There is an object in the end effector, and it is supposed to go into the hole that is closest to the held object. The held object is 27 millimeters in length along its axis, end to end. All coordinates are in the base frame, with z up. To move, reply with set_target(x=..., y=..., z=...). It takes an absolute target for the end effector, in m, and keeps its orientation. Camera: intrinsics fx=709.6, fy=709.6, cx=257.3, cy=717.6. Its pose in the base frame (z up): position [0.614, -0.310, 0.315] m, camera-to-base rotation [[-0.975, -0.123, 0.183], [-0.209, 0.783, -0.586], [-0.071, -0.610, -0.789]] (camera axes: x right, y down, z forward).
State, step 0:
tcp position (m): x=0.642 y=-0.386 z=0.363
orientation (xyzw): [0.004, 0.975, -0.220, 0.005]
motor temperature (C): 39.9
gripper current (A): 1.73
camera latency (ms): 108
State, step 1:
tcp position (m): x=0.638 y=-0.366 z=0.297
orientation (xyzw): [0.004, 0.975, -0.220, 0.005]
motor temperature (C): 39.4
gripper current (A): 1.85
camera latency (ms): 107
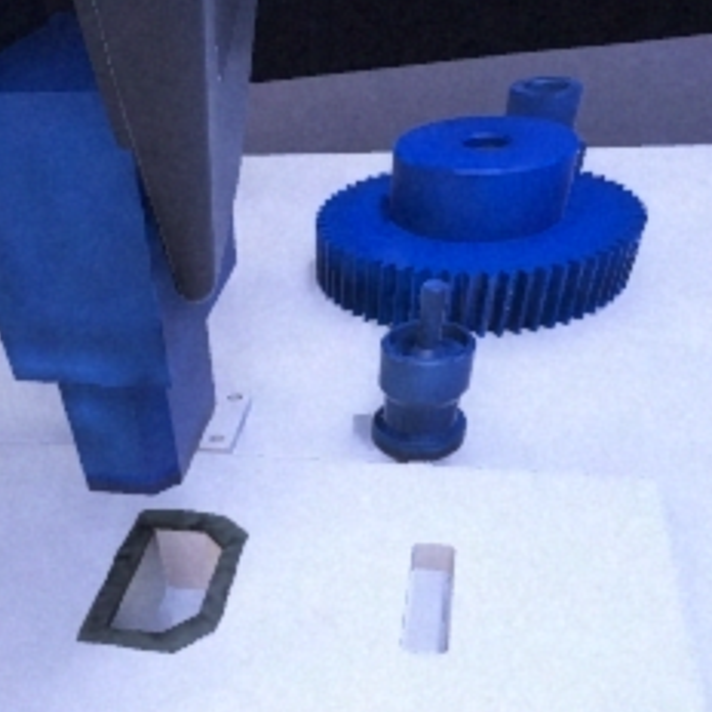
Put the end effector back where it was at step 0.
set_target(x=0.642, y=-0.386, z=0.363)

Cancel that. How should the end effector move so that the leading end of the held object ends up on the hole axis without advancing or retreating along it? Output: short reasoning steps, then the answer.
Now at x=0.638 y=-0.366 z=0.297
Move by x=0.003 y=-0.002 z=0.000
x: 0.638 + 0.003 = 0.641
y: -0.366 - 0.002 = -0.368
z: 0.297 + 0.000 = 0.297
Final answer: set_target(x=0.641, y=-0.368, z=0.297)
